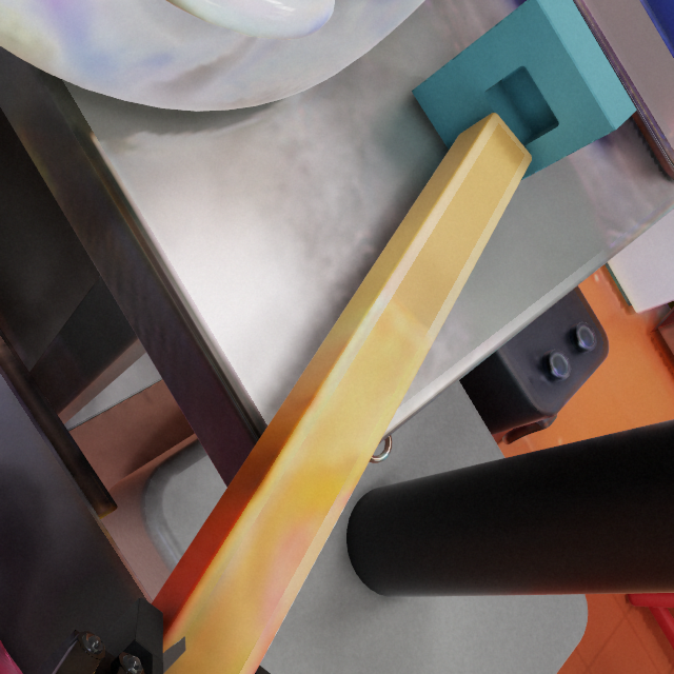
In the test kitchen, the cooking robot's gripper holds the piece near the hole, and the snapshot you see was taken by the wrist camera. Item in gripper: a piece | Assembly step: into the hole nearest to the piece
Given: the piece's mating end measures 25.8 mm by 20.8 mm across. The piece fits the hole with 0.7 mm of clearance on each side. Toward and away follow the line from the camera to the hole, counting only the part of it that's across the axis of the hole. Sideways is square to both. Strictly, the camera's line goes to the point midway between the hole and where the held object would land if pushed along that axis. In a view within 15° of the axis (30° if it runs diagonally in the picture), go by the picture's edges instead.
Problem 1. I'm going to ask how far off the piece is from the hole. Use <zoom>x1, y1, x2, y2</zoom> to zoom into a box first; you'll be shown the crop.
<zoom>290, 0, 610, 320</zoom>
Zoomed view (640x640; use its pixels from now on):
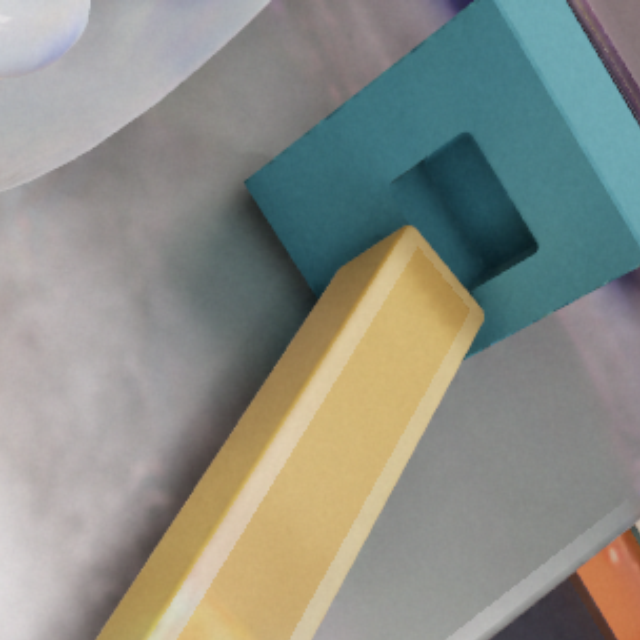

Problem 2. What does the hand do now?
Tilt the piece's rear end 13° up in the image, pivoting on its leading end. Shift the piece 5.4 mm up in the image and 16.6 mm closer to the camera. Then push it straight in.

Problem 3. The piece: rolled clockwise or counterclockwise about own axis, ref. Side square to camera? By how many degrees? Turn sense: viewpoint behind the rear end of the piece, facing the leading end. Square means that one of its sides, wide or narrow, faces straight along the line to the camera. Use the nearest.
24° clockwise

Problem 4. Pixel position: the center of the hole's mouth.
(461, 217)

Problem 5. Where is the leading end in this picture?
(413, 289)

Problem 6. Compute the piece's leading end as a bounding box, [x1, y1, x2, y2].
[339, 218, 489, 354]

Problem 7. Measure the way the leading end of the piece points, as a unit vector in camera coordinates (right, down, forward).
[0.45, -0.70, 0.55]

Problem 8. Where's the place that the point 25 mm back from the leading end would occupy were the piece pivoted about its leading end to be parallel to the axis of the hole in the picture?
(351, 338)

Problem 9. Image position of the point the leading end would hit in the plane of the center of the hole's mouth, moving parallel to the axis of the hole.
(420, 283)
